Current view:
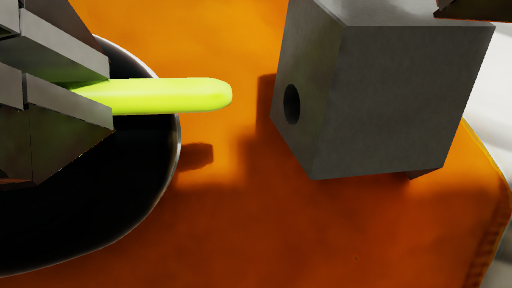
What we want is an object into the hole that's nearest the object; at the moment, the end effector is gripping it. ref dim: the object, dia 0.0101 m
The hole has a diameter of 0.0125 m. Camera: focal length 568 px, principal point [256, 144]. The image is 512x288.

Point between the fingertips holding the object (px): [62, 100]
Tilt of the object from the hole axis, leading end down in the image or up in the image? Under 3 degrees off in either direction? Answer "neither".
neither
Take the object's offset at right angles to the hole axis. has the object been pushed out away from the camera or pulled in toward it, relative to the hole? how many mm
pushed out away from the camera, 5.2 mm
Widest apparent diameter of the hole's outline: 42 px
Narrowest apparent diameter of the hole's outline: 17 px
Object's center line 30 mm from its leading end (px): [125, 96]
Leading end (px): [229, 94]
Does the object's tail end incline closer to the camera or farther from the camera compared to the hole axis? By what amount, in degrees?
Closer, 1 degree
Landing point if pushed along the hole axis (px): [284, 92]
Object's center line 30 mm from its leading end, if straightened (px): [125, 98]
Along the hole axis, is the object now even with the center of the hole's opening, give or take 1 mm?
No
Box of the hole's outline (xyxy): [283, 84, 300, 125]
